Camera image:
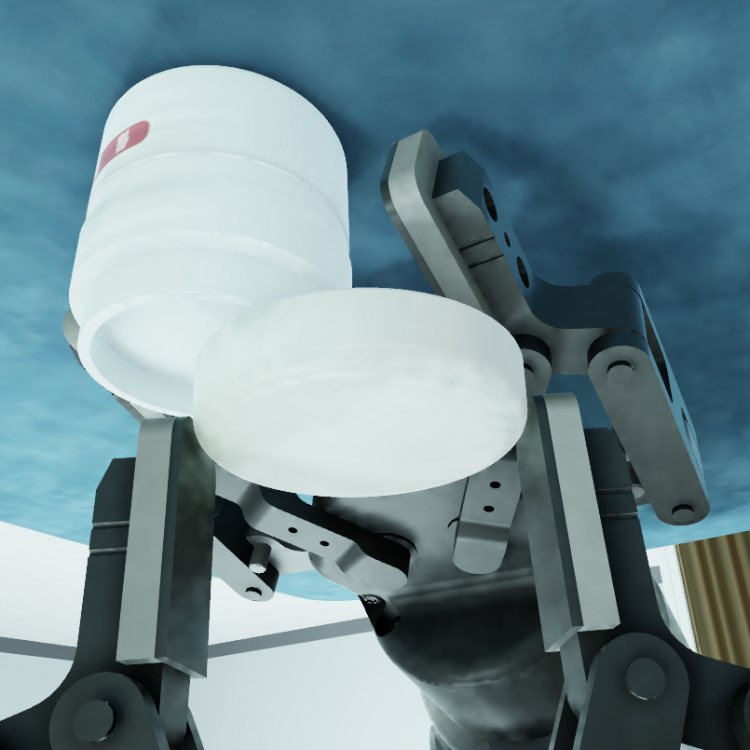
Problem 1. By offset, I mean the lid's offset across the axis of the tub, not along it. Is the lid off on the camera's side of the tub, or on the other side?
the camera's side
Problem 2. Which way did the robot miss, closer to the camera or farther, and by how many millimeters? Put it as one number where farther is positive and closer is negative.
-5.7 mm
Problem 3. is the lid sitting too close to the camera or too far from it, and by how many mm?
too close to the camera, 5.7 mm
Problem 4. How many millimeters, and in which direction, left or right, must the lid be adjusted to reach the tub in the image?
25.6 mm, left
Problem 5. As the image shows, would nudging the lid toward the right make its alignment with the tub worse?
Yes
